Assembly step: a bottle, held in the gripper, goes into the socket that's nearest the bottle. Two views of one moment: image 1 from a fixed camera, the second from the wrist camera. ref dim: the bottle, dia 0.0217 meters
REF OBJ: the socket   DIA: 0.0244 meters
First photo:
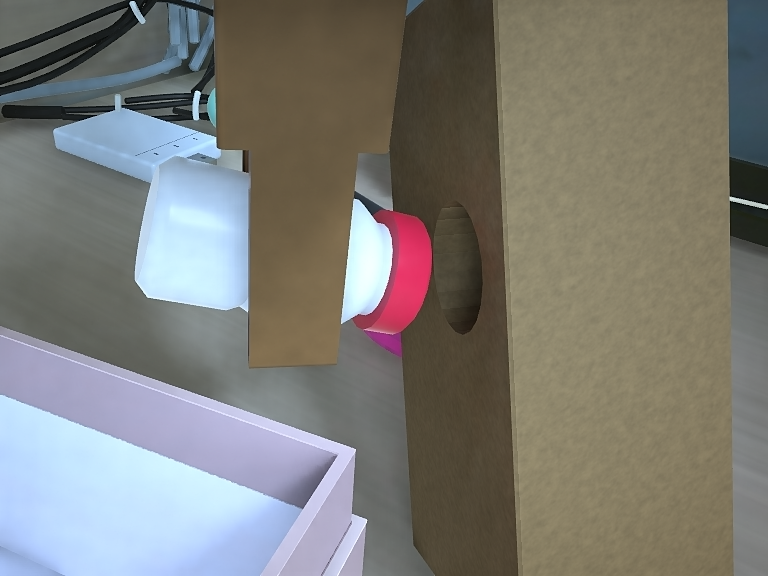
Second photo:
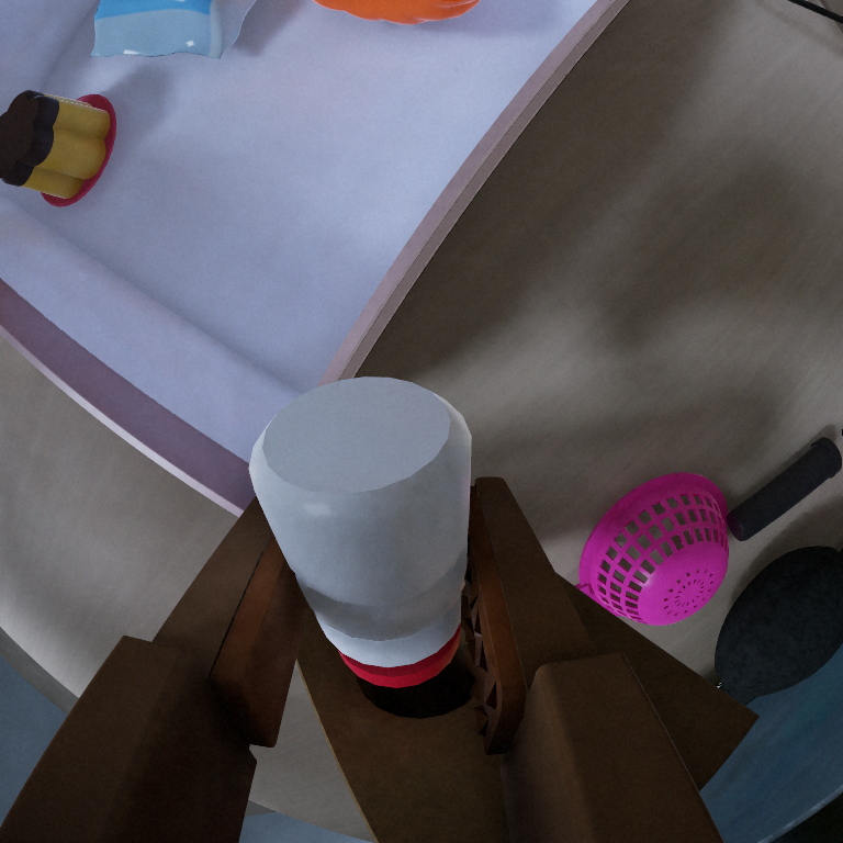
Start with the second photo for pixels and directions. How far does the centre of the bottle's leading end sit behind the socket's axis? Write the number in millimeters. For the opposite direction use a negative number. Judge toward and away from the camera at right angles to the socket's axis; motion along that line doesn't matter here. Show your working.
The second photo: leading end at (398, 632), socket at (421, 664)
The first photo: leading end at (405, 276), socket at (455, 267)
Let g be the gap along the axis, d the offset away from the second photo's camera, and s the offset to the right in the second photo
s ≈ -3.2 mm
In the second photo it looks 5.9 mm out along the axis: 0.62 g + 0.78 d + 0.02 s = 5.9
In the first photo it looks 8.8 mm out along the axis: 0.93 g + 0.15 d + 0.32 s = 8.8
Solving: g = 10.7 mm, d = -0.9 mm
=> -0.9
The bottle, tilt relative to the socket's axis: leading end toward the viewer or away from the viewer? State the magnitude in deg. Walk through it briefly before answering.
If it were straight, the bottle would be seen about 43° from end-on
It's seen about 26° from end-on
Its rear end leans 43 - 26 = 17° toward the viewer, so its leading end points away from the viewer
=> Away, 17 degrees
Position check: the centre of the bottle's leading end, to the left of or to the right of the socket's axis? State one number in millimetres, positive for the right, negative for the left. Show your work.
Leading end at (398, 632), socket at (421, 664)
Gap along the axis ≈ 10.6 mm
Pushed straight in, it lands at (404, 669)
Its miss has a component of 17.2 px to the left
Scale that way ≈ 5.39 px/mm
Offset = 17.2 / 5.39 = 3.2 mm
=> -3.2
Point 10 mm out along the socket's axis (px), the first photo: (403, 272)
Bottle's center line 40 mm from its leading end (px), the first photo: (173, 229)
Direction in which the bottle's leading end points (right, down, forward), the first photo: [0.90, 0.17, 0.40]
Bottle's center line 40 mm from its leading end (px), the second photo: (360, 457)
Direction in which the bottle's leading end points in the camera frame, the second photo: [0.05, 0.80, 0.59]
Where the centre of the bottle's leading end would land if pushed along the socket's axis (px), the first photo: (462, 271)
